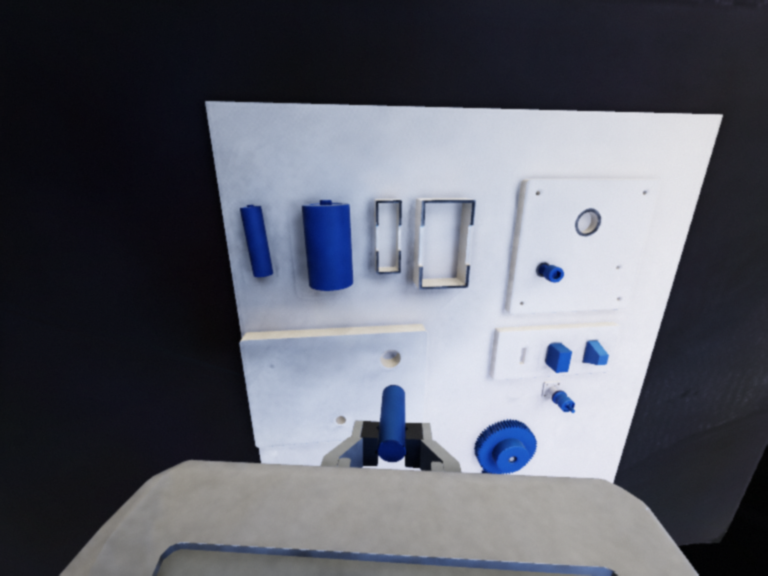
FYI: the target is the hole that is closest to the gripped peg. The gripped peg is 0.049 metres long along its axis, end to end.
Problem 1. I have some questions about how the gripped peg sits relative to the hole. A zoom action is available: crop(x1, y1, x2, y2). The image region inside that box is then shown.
crop(330, 320, 470, 460)
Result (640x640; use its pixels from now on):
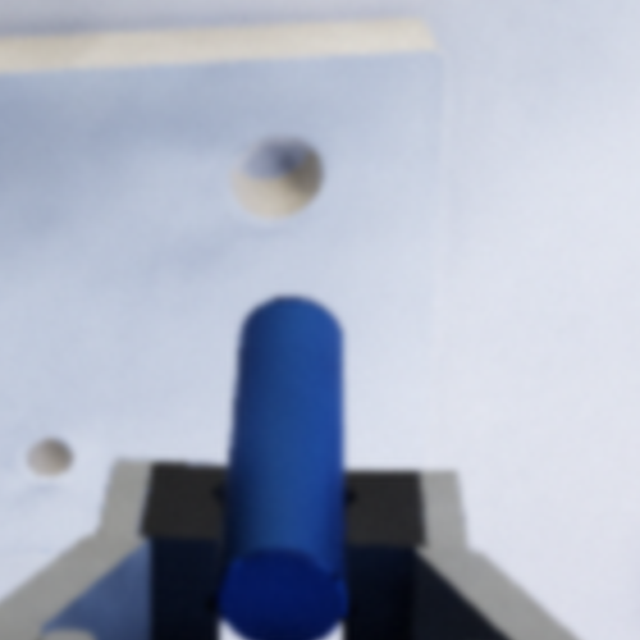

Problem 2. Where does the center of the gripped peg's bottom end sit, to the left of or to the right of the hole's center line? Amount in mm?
left, 4 mm

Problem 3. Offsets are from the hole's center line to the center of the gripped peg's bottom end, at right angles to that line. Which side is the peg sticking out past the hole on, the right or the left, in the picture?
left

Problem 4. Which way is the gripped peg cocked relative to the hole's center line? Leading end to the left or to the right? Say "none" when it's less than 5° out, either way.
right

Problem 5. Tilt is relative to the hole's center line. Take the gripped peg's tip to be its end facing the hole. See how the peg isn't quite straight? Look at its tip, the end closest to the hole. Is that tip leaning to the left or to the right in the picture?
Right

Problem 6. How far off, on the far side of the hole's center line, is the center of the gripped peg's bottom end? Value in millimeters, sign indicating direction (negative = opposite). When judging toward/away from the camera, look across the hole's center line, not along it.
-4

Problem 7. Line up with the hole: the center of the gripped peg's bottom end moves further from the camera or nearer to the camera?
further

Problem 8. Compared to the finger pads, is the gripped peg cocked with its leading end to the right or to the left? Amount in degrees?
0°

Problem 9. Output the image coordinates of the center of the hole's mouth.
(276, 177)

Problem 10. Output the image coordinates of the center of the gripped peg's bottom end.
(291, 338)

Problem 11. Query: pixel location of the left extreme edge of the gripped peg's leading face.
(240, 346)

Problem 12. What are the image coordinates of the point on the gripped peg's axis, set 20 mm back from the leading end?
(288, 431)

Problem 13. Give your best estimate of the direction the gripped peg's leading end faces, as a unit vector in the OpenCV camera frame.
[0.05, -0.33, 0.94]

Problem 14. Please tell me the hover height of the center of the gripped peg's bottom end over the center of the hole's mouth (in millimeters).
51 mm

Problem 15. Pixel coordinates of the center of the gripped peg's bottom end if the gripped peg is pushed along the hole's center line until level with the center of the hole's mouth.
(250, 163)

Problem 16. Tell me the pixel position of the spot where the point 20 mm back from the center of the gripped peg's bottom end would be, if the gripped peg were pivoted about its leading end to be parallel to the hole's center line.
(312, 429)
